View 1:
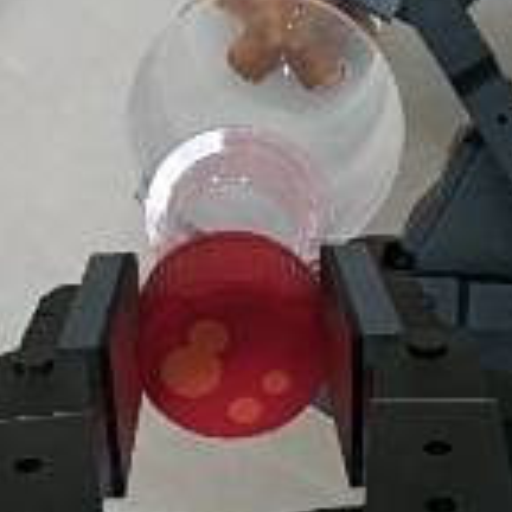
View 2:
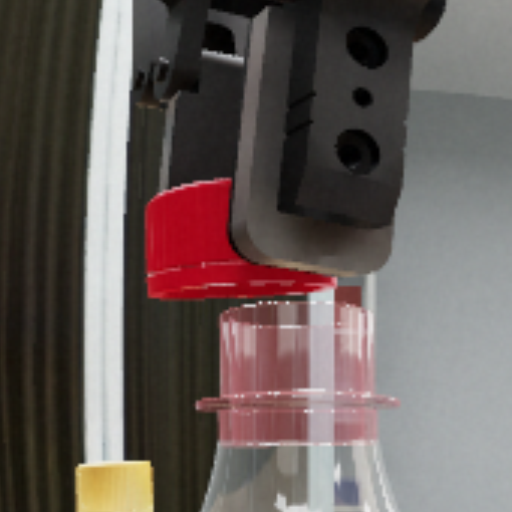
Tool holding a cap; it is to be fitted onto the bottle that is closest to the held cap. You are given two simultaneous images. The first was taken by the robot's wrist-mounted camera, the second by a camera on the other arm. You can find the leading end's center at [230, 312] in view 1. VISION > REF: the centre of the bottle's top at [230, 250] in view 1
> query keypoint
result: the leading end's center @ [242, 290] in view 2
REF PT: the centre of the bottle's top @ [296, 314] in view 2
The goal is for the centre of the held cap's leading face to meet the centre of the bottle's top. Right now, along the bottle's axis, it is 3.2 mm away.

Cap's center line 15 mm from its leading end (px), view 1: [233, 363]
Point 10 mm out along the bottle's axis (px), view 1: [225, 275]
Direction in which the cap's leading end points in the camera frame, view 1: [-0.05, -0.40, 0.91]
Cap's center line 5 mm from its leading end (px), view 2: [241, 260]
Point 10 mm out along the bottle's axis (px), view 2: [296, 256]
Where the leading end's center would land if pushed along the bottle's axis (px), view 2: [242, 310]
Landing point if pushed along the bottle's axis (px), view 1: [231, 304]

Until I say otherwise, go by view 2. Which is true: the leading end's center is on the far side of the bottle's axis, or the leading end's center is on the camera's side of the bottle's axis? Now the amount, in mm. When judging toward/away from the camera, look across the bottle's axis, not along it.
Camera's side, 4 mm

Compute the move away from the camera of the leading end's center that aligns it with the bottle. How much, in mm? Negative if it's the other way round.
+4

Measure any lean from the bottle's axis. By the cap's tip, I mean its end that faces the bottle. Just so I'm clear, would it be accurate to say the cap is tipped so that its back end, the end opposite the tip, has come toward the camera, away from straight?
Yes

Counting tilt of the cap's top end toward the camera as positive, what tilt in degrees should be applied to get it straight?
-8°

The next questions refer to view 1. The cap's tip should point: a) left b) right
b

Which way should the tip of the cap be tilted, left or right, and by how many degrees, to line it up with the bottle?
Right, 7 degrees

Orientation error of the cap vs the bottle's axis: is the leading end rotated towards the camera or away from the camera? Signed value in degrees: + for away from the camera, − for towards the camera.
-3
